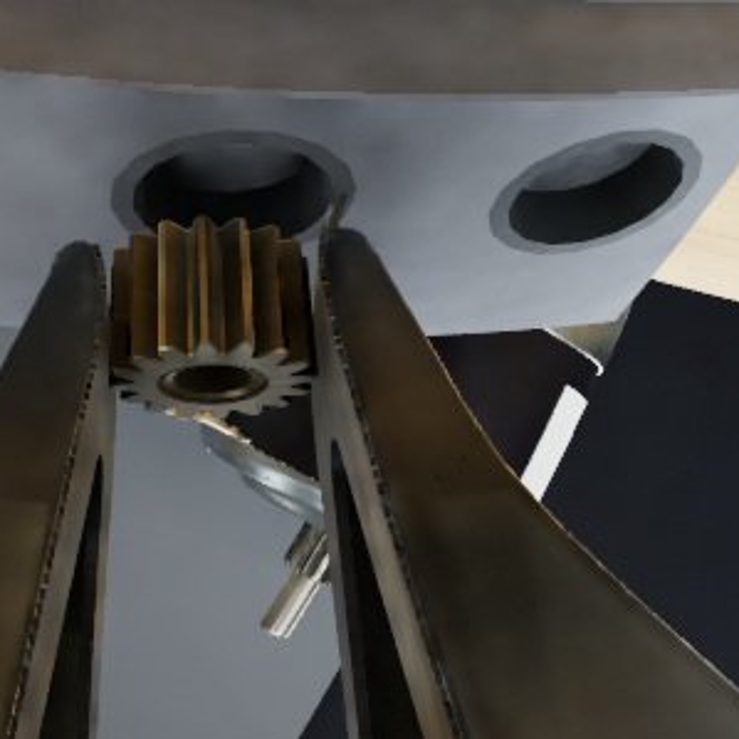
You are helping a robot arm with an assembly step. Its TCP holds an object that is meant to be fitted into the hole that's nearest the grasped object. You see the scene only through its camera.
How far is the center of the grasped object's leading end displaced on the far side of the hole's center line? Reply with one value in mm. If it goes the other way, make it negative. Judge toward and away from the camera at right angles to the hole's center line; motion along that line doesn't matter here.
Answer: -2
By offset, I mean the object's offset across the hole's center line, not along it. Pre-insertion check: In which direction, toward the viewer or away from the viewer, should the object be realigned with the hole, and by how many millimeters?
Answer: Away from the viewer, 2 mm
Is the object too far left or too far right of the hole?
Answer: left
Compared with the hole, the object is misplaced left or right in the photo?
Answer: Left
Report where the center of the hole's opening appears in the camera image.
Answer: [233, 200]
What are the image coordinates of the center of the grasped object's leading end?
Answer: [209, 263]
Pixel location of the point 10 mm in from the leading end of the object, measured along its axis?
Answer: [211, 355]
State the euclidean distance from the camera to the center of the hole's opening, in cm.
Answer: 11.3 cm
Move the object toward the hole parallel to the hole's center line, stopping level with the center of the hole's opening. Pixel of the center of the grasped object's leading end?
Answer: [206, 191]
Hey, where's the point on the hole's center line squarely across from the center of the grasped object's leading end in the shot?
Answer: [237, 271]
